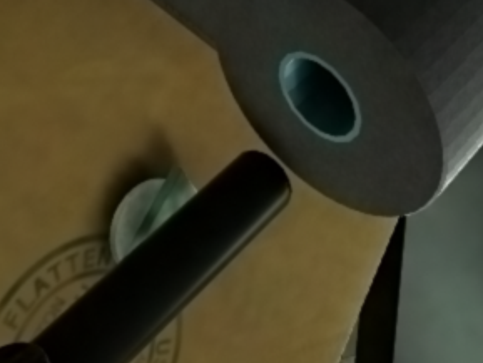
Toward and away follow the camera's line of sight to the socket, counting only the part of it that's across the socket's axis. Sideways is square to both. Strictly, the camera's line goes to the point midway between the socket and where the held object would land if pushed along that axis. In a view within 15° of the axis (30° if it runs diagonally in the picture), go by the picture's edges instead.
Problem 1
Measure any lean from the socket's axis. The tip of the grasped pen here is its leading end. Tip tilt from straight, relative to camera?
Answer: 3° away from the camera.
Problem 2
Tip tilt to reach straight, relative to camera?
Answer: 3° toward the camera.
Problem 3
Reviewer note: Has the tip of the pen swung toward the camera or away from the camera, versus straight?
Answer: The tip has swung 3° away from the camera.
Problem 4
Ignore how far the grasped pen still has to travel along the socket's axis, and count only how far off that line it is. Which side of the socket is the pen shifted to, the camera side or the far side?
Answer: The far side, 22 mm.
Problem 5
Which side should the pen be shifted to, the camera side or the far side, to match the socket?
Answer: The camera side, 22 mm.
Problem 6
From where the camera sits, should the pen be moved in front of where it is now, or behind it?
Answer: in front
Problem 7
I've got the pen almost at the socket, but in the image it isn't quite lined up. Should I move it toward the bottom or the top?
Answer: top
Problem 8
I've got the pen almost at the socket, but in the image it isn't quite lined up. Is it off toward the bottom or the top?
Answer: bottom
